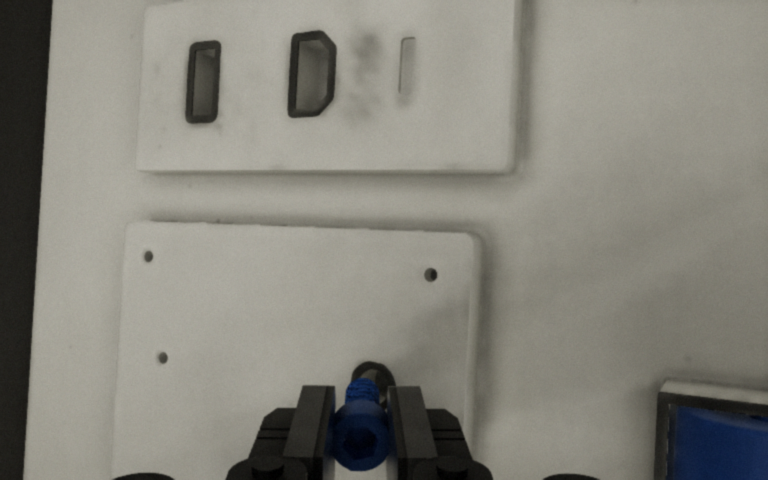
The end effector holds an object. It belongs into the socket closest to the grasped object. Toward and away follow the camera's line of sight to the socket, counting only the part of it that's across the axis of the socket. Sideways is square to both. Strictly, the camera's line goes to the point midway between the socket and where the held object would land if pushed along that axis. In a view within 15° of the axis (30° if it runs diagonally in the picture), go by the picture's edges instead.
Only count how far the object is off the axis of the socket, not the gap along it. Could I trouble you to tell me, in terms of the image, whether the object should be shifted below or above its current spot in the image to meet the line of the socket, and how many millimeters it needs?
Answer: Above, 0.6 mm

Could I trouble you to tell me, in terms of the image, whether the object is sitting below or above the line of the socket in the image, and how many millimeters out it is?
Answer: Below, 0.6 mm

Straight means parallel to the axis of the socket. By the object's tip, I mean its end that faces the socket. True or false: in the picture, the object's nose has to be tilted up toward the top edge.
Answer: False

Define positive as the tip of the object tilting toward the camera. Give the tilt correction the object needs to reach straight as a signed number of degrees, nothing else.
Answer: 22.5

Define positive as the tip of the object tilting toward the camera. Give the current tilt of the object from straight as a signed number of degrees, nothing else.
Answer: -22.5

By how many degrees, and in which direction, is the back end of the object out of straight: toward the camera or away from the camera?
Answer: 22.5°, toward the camera
